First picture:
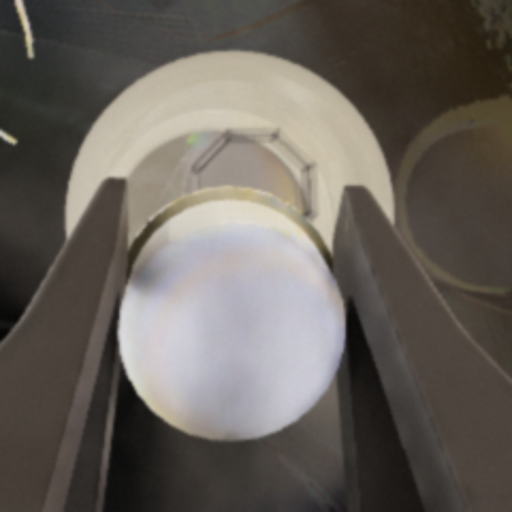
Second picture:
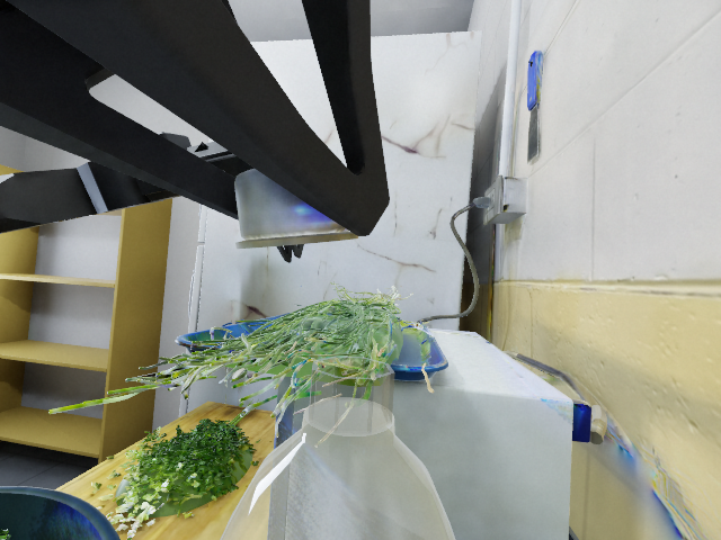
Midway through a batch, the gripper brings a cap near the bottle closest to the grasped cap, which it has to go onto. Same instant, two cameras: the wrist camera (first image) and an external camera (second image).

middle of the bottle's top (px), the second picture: x=352, y=366
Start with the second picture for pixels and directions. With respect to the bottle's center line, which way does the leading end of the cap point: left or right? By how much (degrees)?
right, 9°
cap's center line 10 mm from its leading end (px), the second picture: x=295, y=206
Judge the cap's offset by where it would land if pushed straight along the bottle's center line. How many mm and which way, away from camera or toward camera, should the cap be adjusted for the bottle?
7.7 mm away from the camera.
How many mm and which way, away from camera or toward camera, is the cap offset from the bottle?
7.7 mm toward the camera.
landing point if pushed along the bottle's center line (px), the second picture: x=290, y=371
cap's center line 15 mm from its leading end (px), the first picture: x=232, y=325
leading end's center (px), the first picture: x=228, y=296
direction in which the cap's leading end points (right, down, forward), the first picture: [-0.06, -0.04, 1.00]
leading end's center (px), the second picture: x=299, y=243
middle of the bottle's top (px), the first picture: x=255, y=190
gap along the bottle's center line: 35.1 mm
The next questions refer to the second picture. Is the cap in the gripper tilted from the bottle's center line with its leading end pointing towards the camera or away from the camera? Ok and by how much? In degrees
away, 8°
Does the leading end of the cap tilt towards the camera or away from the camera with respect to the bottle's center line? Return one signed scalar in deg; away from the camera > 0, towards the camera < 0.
8
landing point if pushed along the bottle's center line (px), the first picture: x=220, y=287
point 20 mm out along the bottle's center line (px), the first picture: x=264, y=182
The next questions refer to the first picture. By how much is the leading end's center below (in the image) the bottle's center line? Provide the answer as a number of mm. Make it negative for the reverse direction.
18.1
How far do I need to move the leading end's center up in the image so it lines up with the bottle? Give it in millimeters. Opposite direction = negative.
18.1
